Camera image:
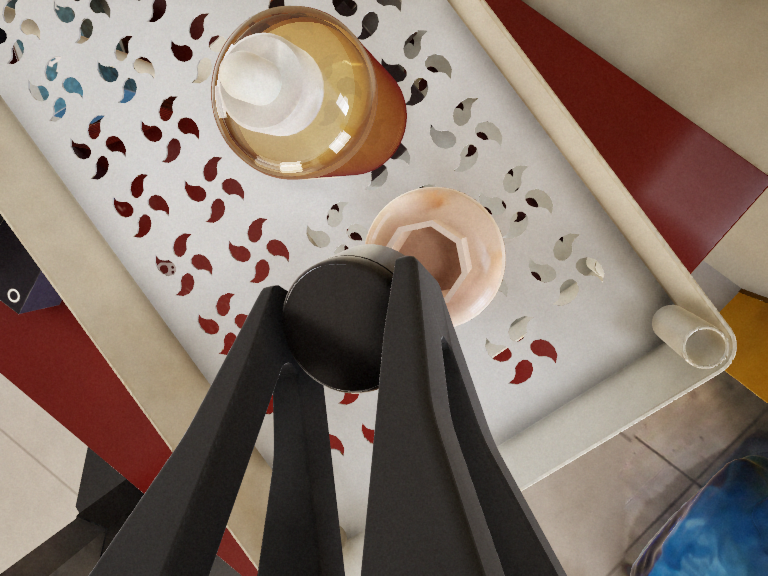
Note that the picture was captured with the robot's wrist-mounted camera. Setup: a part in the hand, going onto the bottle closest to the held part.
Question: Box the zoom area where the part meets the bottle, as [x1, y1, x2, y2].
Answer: [280, 160, 540, 420]
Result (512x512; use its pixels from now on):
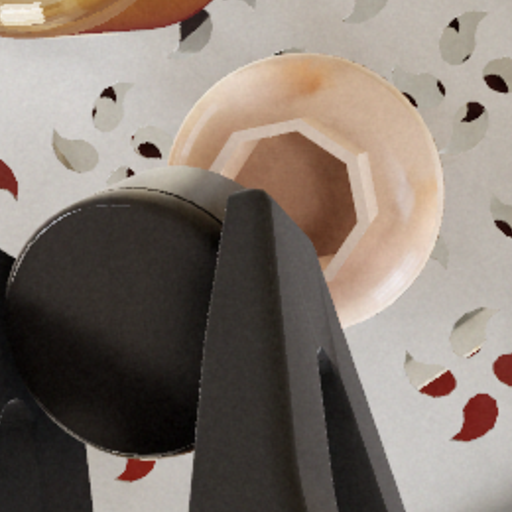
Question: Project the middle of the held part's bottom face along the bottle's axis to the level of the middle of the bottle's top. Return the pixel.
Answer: (217, 259)
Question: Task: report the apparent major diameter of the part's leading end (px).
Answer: 241 px
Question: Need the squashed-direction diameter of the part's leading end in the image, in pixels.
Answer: 217 px
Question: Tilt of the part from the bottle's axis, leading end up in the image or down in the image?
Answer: Up
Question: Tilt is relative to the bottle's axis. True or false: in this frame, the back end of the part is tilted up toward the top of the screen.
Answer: False
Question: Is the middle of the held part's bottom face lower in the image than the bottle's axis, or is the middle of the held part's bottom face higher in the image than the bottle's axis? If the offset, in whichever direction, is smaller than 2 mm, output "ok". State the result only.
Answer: Lower
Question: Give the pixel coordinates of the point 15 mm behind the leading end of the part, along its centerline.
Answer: (133, 325)
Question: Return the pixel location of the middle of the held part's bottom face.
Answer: (185, 284)
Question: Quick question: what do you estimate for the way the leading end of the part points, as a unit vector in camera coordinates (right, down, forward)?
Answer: [0.32, -0.24, 0.92]
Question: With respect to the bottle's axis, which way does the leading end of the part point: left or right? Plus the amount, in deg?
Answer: Right, 7.2 degrees
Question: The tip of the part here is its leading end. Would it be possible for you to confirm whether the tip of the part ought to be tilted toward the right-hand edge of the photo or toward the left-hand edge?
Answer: It ought to be tilted toward the left-hand edge.
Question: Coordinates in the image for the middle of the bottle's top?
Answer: (282, 206)
